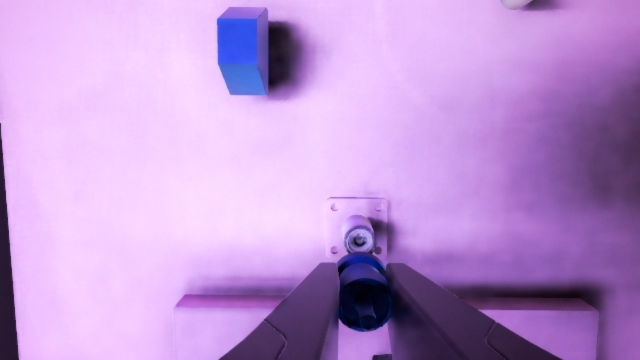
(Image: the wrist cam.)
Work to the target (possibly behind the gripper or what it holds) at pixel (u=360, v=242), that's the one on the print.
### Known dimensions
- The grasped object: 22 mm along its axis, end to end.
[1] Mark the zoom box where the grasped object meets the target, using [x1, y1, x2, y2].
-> [270, 180, 450, 360]
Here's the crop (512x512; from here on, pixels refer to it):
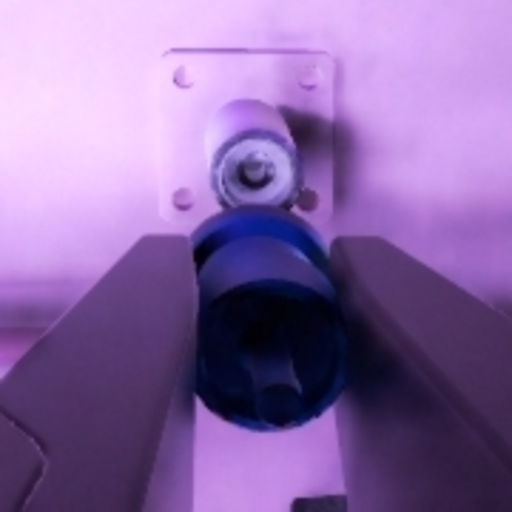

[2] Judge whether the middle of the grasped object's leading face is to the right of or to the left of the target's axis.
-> Left

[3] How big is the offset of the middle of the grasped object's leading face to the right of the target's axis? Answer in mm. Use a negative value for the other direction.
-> -2

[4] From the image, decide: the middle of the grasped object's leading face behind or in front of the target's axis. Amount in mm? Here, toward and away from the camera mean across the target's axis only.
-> 8 mm behind

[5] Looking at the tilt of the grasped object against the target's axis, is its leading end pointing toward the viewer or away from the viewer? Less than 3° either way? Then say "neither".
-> Toward

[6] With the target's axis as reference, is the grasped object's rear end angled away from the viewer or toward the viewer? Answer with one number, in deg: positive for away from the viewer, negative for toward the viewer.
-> 6
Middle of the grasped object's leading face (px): [253, 276]
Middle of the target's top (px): [257, 177]
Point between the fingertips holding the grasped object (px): [242, 296]
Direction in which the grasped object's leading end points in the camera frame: [0.00, -0.21, 0.98]
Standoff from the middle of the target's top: 3 mm
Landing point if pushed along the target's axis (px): [251, 267]
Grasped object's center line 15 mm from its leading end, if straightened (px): [266, 342]
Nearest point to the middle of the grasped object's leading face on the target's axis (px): [259, 184]
